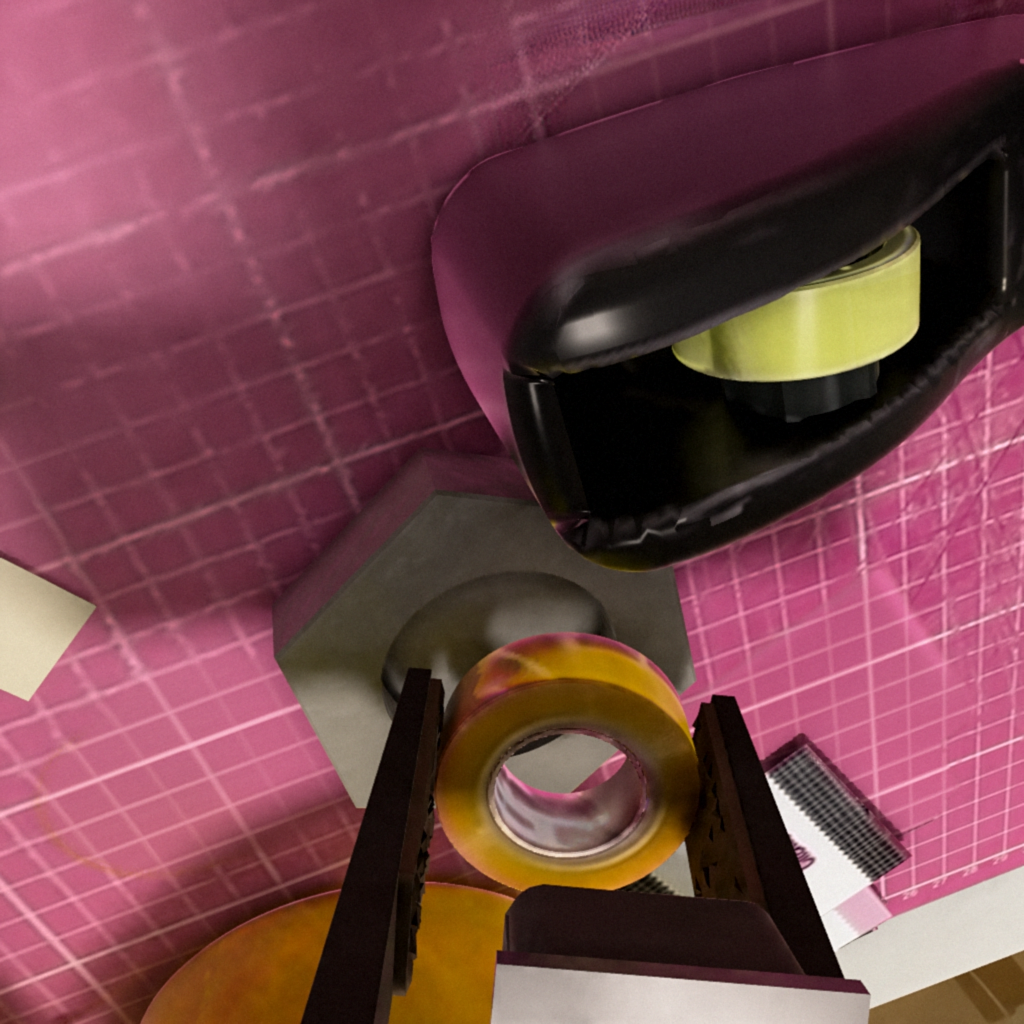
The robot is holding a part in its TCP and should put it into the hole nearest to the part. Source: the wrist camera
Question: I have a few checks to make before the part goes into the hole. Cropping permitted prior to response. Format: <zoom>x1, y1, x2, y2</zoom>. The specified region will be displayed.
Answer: <zoom>250, 424, 850, 1024</zoom>
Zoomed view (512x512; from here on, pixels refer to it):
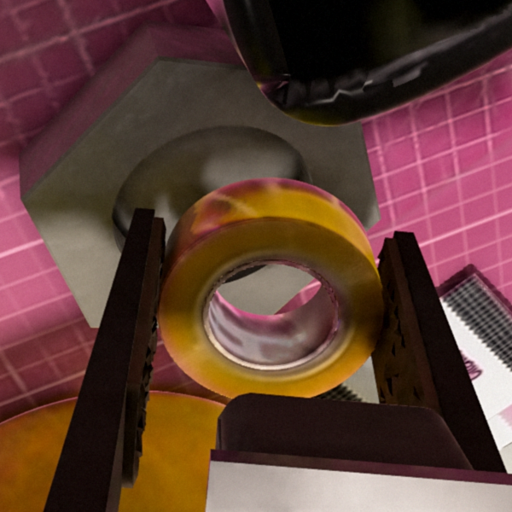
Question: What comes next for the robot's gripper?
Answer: Swing the part's tail end 11 deg right and 12 deg away from the camera, pivoting on its leading end. Move the part 6.6 mm left and 4.3 mm towards the camera. Then push it straight in.
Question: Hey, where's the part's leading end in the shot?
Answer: (267, 268)
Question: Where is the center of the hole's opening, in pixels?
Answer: (215, 211)
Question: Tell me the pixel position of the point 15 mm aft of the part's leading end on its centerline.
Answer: (270, 314)
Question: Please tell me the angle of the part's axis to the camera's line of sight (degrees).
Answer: 36 deg
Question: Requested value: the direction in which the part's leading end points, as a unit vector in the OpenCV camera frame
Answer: [0.01, -0.38, 0.92]
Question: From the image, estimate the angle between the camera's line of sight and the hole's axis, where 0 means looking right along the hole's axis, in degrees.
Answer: 42 deg
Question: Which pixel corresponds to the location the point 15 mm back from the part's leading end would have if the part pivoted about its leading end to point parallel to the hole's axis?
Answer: (288, 320)
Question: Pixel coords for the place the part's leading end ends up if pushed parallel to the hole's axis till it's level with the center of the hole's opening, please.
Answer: (246, 213)
